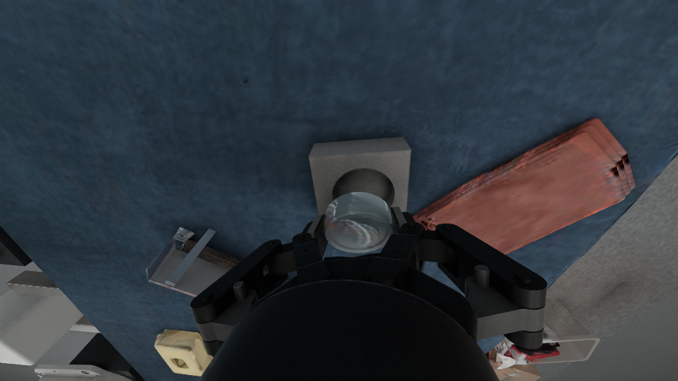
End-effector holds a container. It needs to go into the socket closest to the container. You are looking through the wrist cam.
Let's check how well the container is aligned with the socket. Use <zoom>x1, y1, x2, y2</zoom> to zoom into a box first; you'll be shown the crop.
<zoom>290, 140, 410, 260</zoom>
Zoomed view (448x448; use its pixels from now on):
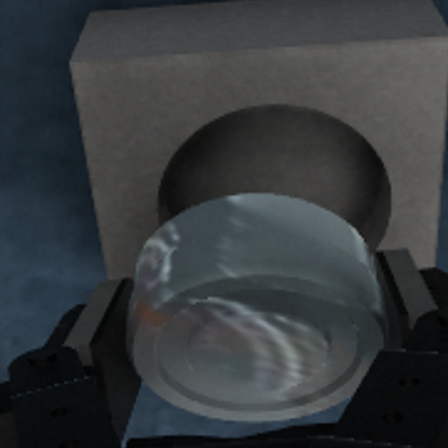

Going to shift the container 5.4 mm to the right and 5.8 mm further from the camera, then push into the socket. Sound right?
No. That move goes the wrong way. Swing the container's back end 12° nearer to the camera, pivoting on its leading end. Move the container 5.4 mm to the right and 5.8 mm nearer to the camera. Then push it straight in.
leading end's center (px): [252, 271]
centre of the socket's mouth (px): [273, 209]
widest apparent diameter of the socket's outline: 235 px
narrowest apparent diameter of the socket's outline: 195 px
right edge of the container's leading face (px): [369, 265]
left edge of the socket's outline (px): [157, 216]
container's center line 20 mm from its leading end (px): [256, 347]
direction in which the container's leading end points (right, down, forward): [0.02, -0.69, 0.72]
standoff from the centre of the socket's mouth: 15.4 mm
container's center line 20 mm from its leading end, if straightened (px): [254, 333]
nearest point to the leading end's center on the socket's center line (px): [276, 249]
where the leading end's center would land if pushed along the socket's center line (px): [251, 232]
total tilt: 13°
